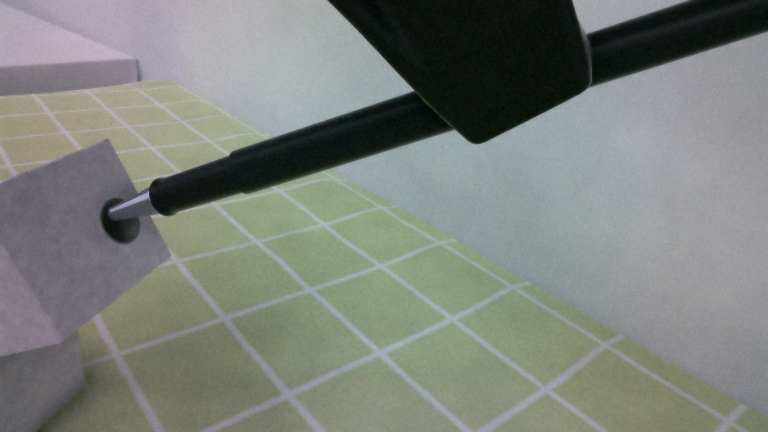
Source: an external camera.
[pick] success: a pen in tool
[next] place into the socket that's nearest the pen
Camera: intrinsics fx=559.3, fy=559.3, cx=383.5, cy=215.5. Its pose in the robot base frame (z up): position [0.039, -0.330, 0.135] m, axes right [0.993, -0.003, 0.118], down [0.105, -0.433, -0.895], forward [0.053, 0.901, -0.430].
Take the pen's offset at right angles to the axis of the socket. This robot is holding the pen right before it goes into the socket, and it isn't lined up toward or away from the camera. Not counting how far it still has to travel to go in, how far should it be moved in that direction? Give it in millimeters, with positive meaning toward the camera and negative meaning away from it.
-4 mm
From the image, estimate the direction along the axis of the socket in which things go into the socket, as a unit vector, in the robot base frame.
[-0.85, 0.23, -0.48]
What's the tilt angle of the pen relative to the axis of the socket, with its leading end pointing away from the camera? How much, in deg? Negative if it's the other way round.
-1
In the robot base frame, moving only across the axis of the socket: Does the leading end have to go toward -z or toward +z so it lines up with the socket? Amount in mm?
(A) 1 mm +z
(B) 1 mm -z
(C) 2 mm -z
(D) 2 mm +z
C
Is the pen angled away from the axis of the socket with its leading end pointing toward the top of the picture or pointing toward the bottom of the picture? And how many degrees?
0 degrees
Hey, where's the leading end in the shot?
(112, 213)
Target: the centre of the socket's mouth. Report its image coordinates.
(120, 221)
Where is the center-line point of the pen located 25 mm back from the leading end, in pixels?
(198, 186)
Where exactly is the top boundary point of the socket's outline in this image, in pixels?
(112, 200)
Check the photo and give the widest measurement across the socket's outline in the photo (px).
44
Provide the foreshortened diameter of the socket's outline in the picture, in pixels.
34
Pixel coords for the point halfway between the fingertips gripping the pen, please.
(534, 98)
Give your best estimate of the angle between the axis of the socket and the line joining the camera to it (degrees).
44
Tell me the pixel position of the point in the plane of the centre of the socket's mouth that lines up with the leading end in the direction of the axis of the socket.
(104, 216)
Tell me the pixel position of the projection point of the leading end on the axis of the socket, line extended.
(129, 218)
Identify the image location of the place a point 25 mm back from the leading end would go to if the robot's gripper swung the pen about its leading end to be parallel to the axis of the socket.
(197, 186)
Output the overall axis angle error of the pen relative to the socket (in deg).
1
